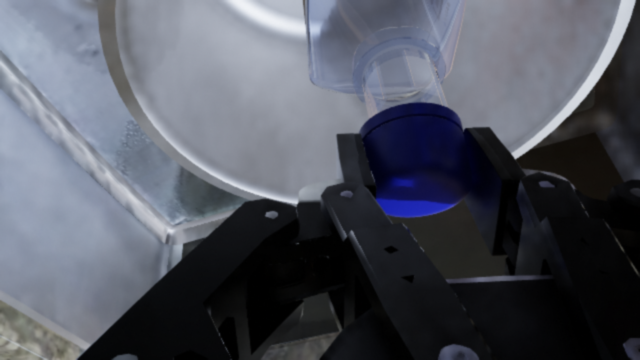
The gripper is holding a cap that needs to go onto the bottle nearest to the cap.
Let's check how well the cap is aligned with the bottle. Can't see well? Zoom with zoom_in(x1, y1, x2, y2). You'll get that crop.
zoom_in(320, 50, 520, 250)
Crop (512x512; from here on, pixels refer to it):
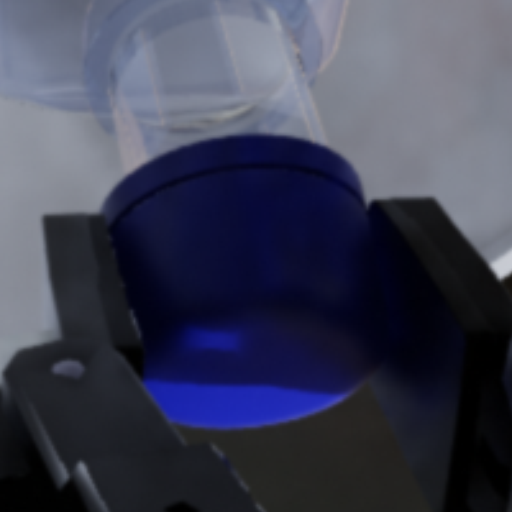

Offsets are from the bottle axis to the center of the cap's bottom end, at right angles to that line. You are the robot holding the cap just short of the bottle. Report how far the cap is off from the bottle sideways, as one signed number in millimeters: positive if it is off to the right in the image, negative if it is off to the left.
-1.5 mm

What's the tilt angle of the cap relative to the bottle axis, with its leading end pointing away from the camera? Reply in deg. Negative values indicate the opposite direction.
-9

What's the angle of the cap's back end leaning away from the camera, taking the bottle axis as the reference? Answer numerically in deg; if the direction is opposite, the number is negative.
9

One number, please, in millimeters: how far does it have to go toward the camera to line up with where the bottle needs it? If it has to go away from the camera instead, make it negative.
-3.0 mm

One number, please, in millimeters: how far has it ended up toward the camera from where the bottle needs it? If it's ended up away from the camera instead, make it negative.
+3.0 mm

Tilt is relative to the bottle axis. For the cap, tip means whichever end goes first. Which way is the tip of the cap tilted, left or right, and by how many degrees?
Right, 4 degrees

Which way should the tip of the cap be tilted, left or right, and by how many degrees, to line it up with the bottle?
Left, 4 degrees

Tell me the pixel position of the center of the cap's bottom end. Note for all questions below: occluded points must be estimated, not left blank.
[228, 215]

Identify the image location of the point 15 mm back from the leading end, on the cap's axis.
[246, 323]

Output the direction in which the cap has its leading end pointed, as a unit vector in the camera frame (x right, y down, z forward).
[-0.06, -0.86, 0.50]

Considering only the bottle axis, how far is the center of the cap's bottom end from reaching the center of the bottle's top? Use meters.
0.0096 m

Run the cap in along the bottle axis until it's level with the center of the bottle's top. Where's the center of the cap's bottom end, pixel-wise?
[214, 160]
